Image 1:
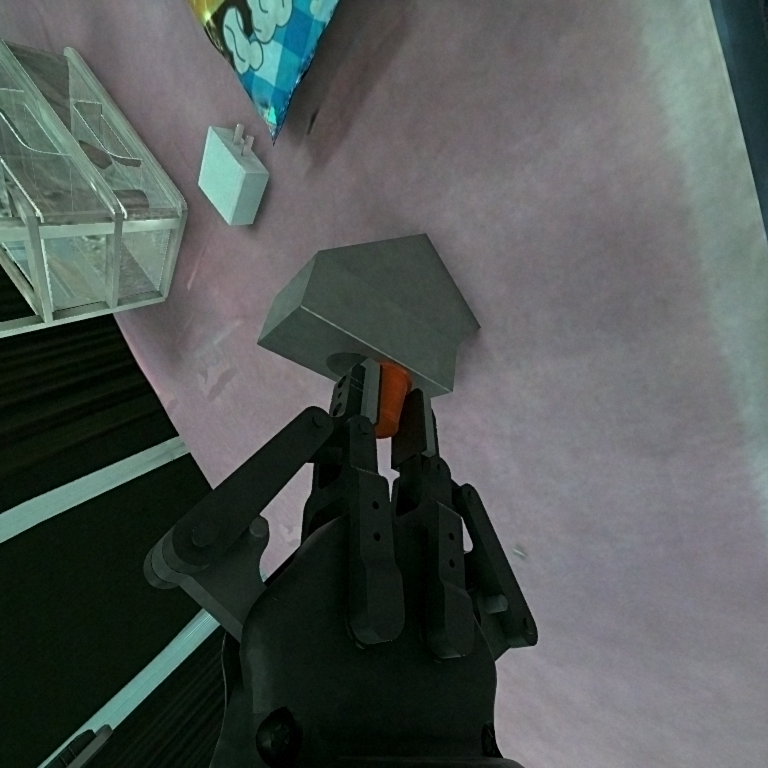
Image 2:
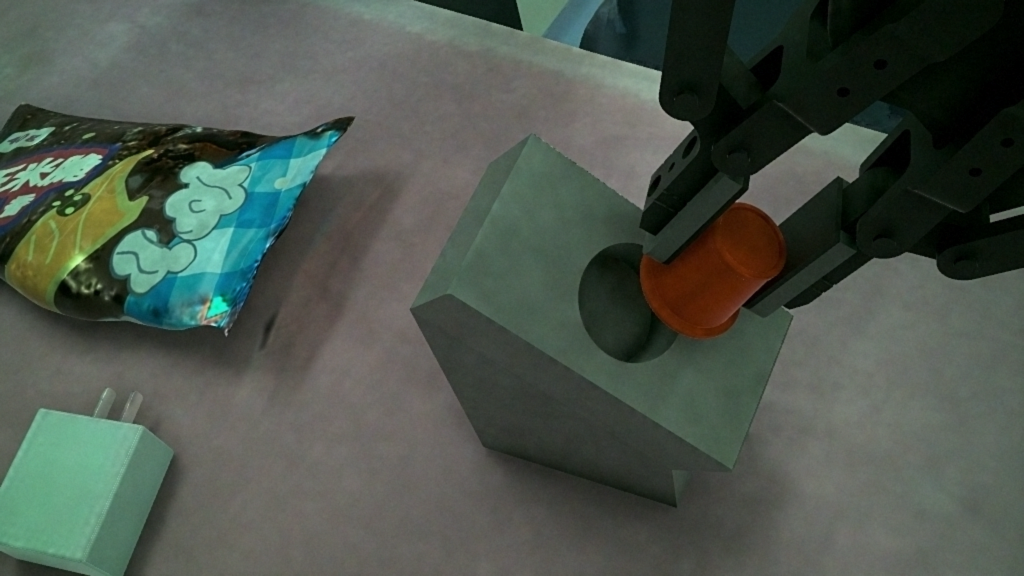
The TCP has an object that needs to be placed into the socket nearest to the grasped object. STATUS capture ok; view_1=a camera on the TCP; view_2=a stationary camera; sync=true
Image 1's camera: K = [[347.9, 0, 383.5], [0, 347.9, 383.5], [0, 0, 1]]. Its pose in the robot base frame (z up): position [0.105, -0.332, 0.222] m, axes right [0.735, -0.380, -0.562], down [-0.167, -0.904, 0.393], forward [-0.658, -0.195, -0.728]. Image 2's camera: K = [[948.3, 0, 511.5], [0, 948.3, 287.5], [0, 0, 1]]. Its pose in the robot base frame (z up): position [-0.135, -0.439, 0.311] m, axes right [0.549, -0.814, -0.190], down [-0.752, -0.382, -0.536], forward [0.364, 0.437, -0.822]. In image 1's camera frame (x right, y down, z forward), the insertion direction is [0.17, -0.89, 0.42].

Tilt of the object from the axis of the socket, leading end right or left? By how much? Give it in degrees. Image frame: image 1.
Left, 1°

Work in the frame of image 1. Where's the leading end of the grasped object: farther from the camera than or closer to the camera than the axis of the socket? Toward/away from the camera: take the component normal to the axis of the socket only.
Closer

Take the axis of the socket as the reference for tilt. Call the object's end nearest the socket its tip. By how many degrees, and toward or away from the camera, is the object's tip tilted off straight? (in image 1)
15 degrees, away from the camera.

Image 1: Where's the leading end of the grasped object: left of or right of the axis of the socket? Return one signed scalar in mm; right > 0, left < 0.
+14.9
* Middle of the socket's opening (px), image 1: (356, 368)
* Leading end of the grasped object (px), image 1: (382, 380)
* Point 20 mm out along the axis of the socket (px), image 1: (348, 402)
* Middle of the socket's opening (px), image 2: (632, 302)
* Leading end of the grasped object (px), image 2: (688, 286)
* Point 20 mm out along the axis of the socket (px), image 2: (673, 291)
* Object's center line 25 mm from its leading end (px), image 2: (742, 246)
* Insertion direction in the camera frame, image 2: [-0.40, 0.15, 0.91]
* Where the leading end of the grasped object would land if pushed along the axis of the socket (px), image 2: (677, 289)
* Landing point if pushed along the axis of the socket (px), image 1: (384, 371)
